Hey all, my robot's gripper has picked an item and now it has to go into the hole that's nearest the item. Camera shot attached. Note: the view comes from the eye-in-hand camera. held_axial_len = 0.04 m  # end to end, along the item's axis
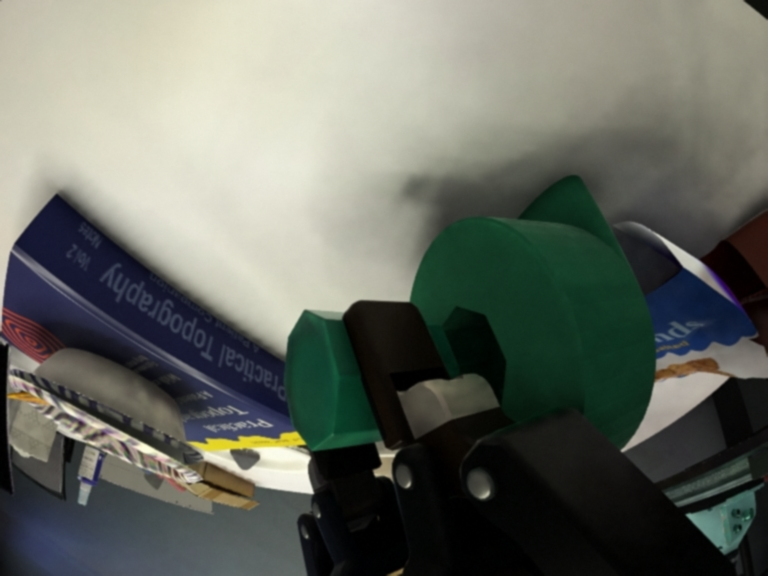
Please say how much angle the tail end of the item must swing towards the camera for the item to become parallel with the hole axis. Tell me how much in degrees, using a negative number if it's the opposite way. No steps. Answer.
-15
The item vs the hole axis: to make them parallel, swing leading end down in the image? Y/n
no
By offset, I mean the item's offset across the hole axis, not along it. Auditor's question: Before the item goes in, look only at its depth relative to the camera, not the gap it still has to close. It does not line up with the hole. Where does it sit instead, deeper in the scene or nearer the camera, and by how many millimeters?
Deeper in the scene, 10 mm
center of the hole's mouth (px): [466, 367]
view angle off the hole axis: 57°
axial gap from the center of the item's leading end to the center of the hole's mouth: 13 mm
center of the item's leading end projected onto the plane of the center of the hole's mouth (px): [451, 369]
